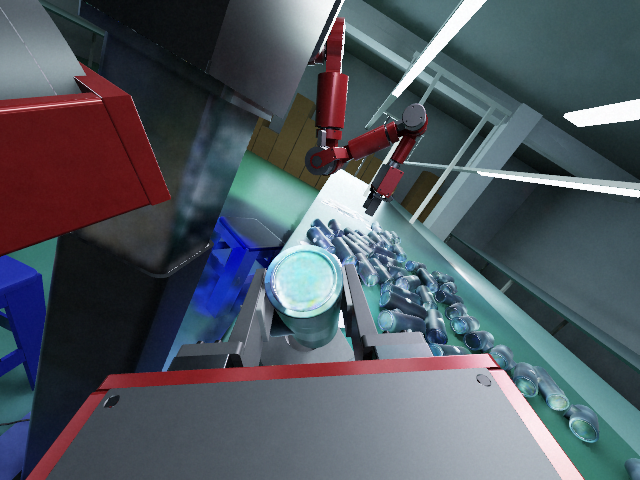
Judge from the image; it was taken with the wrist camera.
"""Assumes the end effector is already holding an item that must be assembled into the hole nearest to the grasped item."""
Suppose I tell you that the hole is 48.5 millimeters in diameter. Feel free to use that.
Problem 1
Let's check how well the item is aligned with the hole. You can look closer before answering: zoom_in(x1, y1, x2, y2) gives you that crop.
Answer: zoom_in(230, 250, 420, 440)
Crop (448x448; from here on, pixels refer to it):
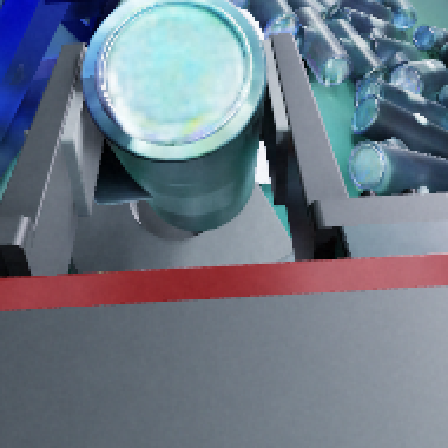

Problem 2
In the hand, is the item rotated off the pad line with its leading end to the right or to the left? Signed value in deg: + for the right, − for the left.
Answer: 1

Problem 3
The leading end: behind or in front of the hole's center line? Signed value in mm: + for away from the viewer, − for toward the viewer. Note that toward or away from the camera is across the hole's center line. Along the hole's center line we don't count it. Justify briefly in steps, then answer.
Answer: Leading end at x=198, y=170, hole at x=177, y=186
Gap along the axis ≈ 45.0 mm
Pushed straight in, it lands at x=205, y=198
Its miss has a component of 21.3 px toward the viewer
Scale that way ≈ 2.11 px/mm
Offset = 21.3 / 2.11 = 10.1 mm
So: -10.1

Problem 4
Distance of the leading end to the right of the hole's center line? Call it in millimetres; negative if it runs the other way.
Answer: 10.8

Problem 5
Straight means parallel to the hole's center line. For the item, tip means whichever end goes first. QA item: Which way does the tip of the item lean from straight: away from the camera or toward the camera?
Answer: The tip leans 3° away from the camera.

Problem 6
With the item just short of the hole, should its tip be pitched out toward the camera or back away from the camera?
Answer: Out toward the camera
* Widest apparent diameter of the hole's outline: 104 px
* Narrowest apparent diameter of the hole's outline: 98 px
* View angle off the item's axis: 14°
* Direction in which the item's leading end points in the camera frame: [0.04, 0.53, 0.85]
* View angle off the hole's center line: 16°
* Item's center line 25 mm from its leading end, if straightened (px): x=193, y=151
